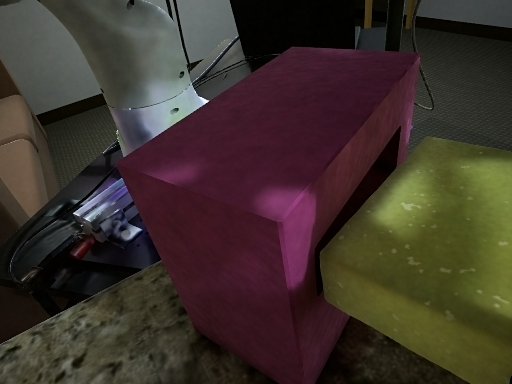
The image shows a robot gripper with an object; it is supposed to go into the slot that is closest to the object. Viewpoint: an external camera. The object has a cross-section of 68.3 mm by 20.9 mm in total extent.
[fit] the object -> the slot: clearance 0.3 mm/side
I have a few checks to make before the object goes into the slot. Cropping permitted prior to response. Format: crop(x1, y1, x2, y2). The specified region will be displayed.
crop(202, 74, 512, 384)
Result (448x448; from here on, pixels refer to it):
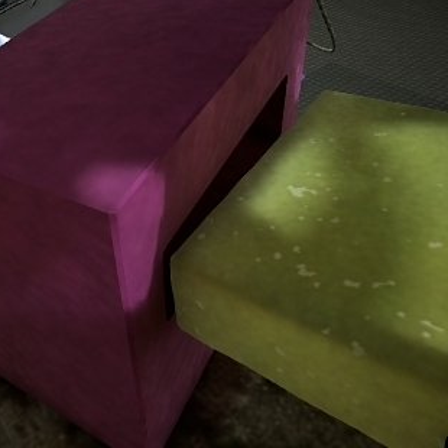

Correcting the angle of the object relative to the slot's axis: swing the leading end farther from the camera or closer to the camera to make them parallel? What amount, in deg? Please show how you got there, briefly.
If it were straight, the object would be seen about 78° from end-on
It's seen about 70° from end-on
Its rear end leans 78 - 70 = 8° closer to the camera, so its leading end points farther from the camera
Final answer: closer, 8°
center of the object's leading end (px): [254, 194]
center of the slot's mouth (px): [234, 183]
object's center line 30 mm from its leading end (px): [405, 245]
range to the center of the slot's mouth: 12.1 cm
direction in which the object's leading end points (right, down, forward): [-0.72, -0.29, 0.63]
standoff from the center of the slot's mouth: 4.7 mm
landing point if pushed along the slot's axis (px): [234, 188]
